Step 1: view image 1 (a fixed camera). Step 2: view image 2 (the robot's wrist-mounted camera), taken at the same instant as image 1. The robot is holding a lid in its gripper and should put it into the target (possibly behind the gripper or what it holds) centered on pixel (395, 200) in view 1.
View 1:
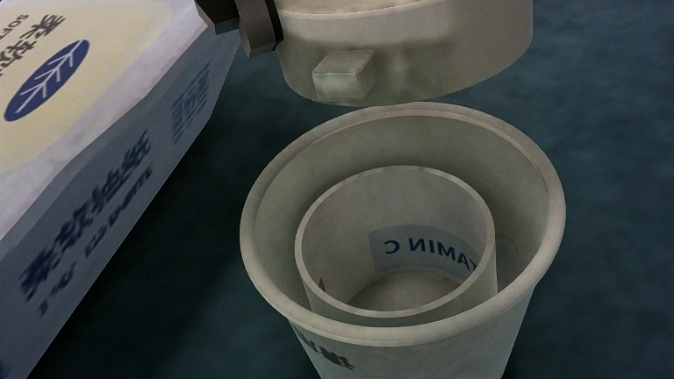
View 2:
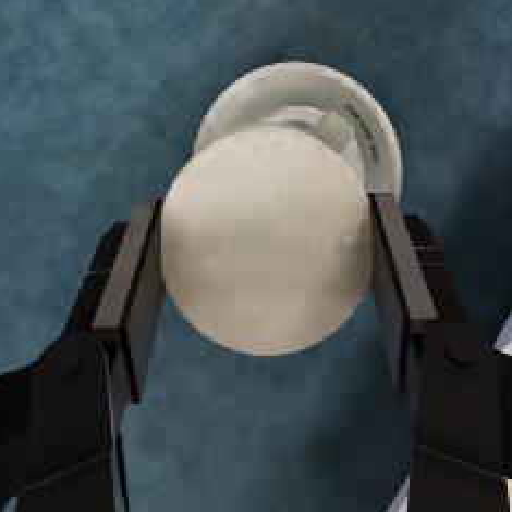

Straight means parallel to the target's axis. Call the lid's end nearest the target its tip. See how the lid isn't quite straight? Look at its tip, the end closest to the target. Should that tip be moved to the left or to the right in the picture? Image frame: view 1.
Left
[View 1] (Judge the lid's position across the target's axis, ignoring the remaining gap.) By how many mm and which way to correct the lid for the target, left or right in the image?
7 mm left
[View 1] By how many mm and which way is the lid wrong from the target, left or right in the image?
7 mm right
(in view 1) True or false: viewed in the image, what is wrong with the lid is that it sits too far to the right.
True
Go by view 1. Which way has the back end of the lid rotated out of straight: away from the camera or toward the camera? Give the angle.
Away from the camera, 11.5°
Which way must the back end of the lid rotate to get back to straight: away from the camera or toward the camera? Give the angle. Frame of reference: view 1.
Toward the camera, 11.5°
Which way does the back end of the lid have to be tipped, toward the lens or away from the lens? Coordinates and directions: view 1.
Toward the lens
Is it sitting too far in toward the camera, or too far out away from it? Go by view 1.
Too far out away from it
